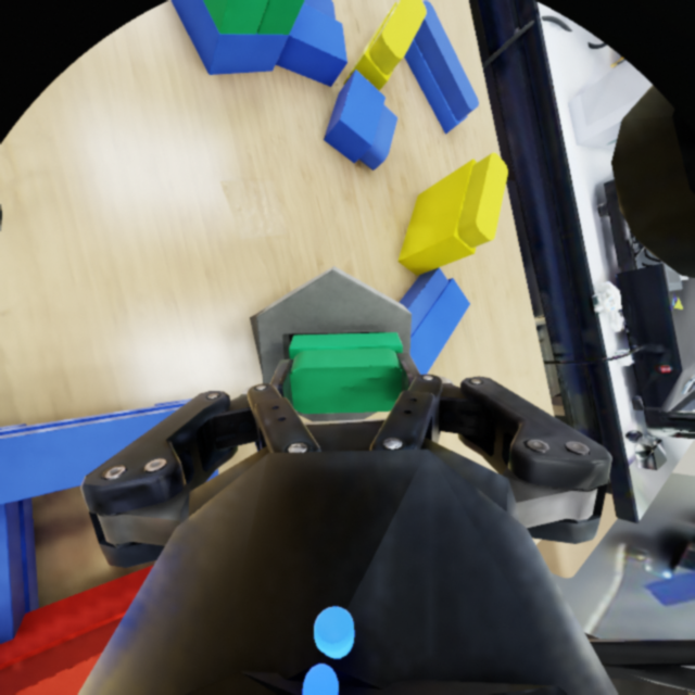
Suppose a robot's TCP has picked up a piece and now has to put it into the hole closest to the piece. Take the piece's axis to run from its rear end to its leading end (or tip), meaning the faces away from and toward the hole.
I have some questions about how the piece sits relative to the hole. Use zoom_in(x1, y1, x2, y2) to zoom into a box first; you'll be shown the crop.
zoom_in(200, 250, 460, 510)
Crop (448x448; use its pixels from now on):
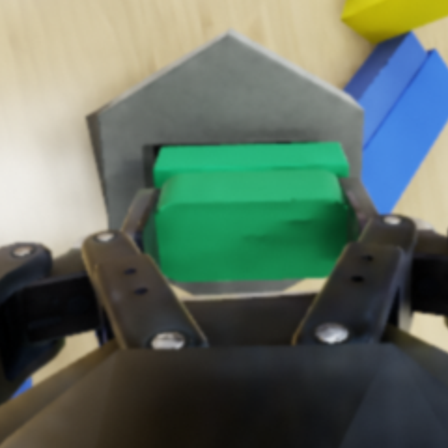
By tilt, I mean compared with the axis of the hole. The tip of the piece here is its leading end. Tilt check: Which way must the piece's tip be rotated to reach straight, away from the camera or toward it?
The tip must be rotated 7° away from the camera.
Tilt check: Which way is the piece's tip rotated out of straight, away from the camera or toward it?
The tip is rotated 7° toward the camera.
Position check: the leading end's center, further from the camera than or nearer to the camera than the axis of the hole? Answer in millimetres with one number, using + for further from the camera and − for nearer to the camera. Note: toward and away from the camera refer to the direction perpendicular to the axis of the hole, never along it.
-3.3
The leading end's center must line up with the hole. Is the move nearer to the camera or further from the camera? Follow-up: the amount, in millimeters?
further, 3.3 mm
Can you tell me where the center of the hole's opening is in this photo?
(232, 186)
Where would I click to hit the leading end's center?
(251, 184)
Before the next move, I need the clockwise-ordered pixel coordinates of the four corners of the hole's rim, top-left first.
(141, 144), (321, 141), (319, 226), (148, 229)
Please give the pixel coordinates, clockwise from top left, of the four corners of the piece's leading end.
(160, 146), (340, 141), (336, 219), (167, 224)
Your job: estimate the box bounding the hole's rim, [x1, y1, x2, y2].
[141, 141, 321, 229]
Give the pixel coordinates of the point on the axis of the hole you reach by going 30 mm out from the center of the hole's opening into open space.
(230, 217)
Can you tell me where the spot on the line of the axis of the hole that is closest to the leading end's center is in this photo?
(232, 192)
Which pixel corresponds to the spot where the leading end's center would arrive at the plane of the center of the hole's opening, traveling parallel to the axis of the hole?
(251, 178)
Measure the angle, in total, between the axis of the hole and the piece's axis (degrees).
7°
